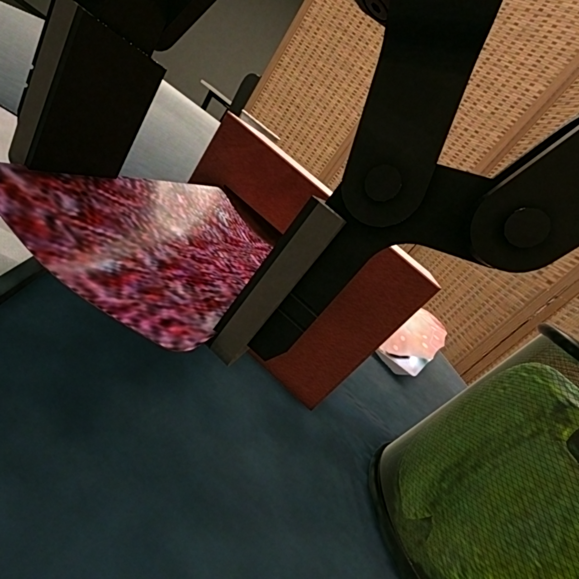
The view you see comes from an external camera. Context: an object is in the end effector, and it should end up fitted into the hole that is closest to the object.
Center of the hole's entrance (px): (266, 232)
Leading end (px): (262, 233)
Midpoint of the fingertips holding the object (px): (151, 248)
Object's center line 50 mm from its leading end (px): (192, 243)
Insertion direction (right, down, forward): [0.31, -0.21, 0.93]
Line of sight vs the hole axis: 22°
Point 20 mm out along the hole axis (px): (246, 234)
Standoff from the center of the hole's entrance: 3.9 mm
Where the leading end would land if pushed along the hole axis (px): (266, 233)

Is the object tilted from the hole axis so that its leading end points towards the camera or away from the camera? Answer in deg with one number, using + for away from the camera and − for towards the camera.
-1

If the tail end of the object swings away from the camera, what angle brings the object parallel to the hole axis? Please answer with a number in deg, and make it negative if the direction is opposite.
-1

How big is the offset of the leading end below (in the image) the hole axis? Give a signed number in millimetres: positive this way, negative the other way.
0.2
